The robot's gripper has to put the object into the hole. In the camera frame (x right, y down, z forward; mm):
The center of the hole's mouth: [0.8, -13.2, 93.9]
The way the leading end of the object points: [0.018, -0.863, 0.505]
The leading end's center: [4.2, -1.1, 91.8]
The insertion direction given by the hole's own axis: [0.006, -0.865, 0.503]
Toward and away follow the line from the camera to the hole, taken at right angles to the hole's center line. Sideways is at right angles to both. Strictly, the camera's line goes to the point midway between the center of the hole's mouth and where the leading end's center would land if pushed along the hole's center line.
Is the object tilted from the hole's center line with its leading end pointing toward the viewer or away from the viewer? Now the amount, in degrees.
0°

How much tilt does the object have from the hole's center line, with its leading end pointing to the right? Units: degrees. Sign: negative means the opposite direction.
1

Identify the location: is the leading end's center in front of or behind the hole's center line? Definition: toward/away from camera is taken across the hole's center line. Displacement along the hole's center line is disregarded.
Behind

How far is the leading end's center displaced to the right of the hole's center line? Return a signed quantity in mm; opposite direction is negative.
3.3
